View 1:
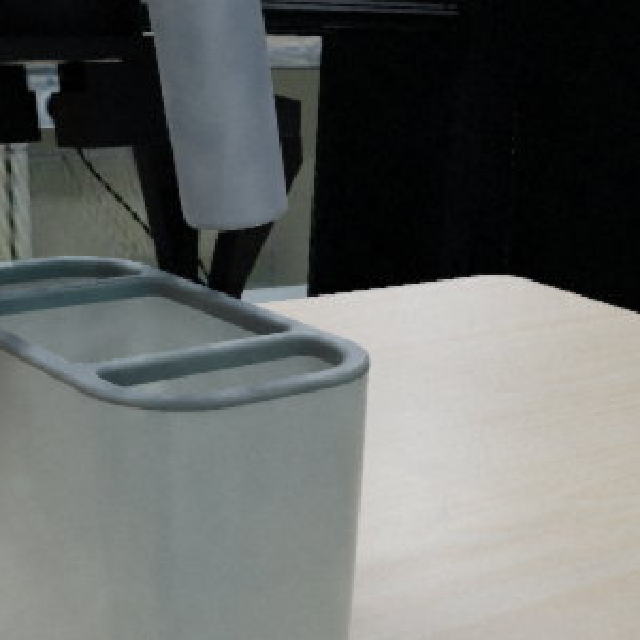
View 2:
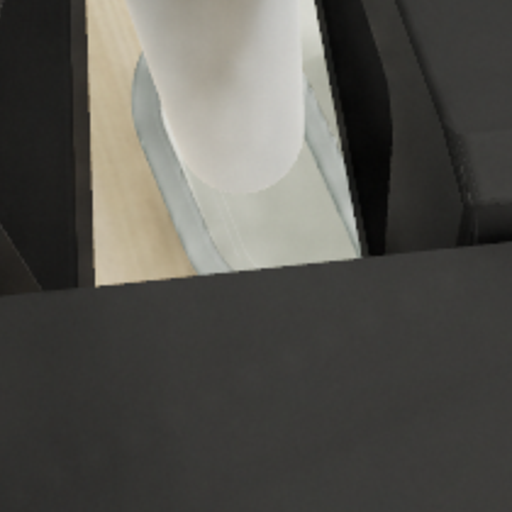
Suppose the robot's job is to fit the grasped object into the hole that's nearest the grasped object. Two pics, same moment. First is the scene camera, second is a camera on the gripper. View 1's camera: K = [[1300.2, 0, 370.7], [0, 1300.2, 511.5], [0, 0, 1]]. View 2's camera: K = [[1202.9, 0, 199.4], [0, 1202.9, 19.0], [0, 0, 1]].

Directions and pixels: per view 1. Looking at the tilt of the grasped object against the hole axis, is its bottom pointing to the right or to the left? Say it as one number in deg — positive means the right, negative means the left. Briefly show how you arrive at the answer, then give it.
Bottom at [237, 218]
30 mm back along its center line: [217, 86]
If it were straight, that would be at [238, 84]
The difference has a component of 20.8 px to the left
At about 4.47 px/mm, that's 20.8 / 4.47 = 4.7 mm
Its top leans asin(4.7 / 30) = 9° that way, so its bottom points to the right
=> 9

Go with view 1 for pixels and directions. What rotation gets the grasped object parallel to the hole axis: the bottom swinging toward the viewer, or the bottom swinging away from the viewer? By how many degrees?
Toward, 3 deg
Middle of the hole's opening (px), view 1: [237, 364]
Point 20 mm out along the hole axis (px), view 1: [238, 284]
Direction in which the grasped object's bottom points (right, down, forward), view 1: [0.10, 0.89, 0.45]
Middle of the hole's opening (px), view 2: [246, 158]
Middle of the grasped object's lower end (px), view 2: [240, 134]
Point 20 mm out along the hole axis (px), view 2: [243, 147]
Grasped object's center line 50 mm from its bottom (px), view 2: [221, 39]
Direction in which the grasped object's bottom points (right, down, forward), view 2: [0.09, 0.38, 0.92]
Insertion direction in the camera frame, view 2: [0.07, 0.23, 0.97]
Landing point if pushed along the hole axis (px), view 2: [246, 156]
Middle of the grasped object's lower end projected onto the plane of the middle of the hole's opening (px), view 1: [235, 364]
